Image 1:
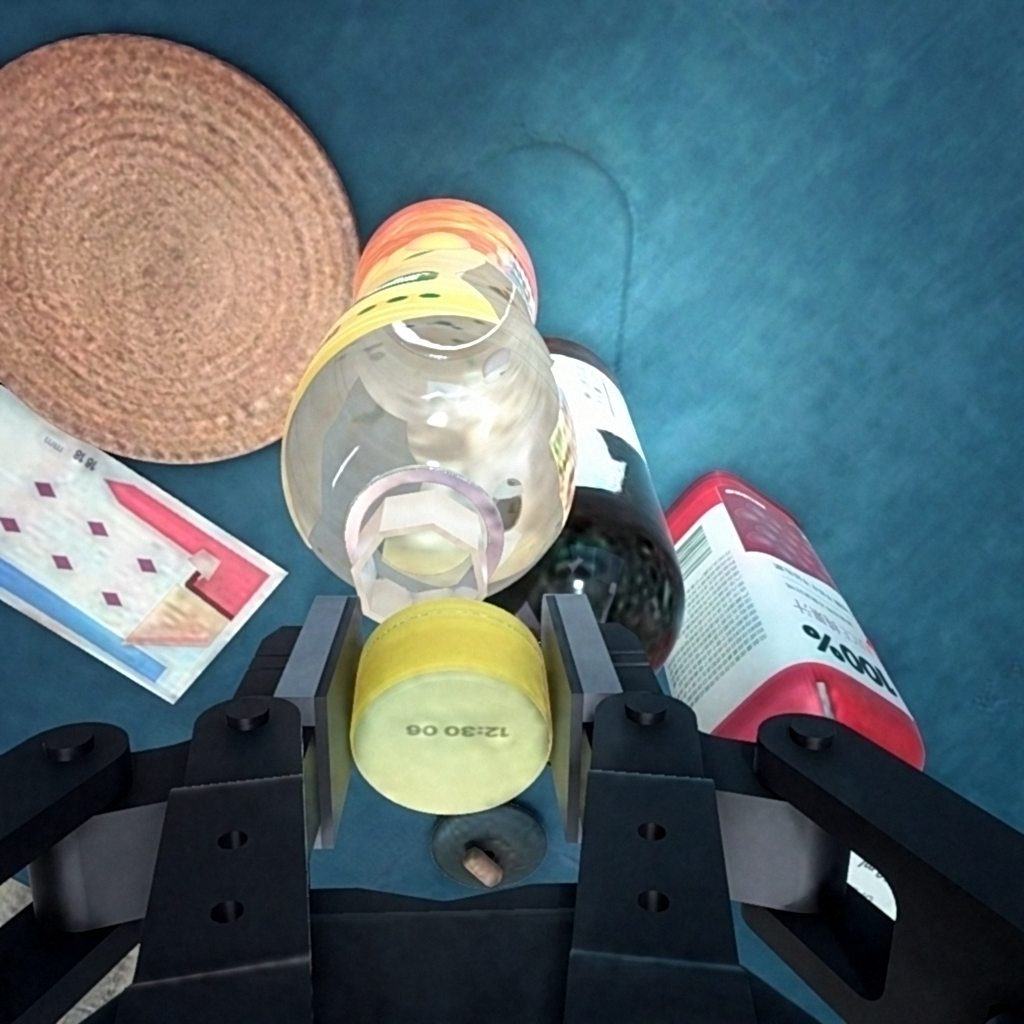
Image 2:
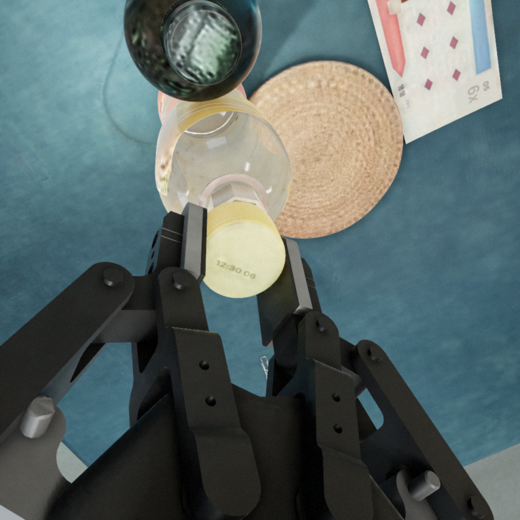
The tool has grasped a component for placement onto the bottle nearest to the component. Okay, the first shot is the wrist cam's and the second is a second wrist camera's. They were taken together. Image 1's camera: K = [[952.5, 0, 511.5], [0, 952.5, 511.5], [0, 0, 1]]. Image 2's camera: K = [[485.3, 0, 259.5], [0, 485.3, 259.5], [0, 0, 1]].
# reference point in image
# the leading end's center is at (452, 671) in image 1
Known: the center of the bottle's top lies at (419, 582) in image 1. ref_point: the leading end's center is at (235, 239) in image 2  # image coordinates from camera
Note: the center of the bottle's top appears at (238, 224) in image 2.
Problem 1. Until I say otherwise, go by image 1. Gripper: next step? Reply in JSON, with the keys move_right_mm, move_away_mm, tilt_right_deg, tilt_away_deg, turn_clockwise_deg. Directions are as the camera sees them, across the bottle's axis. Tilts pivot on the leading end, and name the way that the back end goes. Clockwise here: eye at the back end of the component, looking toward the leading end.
{"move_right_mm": -6.5, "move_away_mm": -2.4, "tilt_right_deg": -1, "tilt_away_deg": -2, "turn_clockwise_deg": 0}
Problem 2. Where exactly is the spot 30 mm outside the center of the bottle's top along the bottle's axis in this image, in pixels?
(409, 687)
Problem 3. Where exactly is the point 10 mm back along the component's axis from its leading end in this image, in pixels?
(451, 714)
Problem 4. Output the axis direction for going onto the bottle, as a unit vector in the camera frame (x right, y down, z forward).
[-0.03, -0.47, 0.88]
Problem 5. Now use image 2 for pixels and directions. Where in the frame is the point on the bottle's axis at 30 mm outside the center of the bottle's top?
(251, 261)
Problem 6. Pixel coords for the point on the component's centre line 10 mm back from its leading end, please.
(239, 252)
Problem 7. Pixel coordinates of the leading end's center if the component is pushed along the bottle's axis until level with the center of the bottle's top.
(227, 213)
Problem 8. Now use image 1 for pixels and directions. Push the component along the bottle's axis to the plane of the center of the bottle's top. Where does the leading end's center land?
(454, 595)
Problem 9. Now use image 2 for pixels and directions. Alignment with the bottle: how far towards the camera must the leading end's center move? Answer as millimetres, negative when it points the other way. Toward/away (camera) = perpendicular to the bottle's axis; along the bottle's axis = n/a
-6
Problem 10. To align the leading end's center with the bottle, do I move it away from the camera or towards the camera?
Away
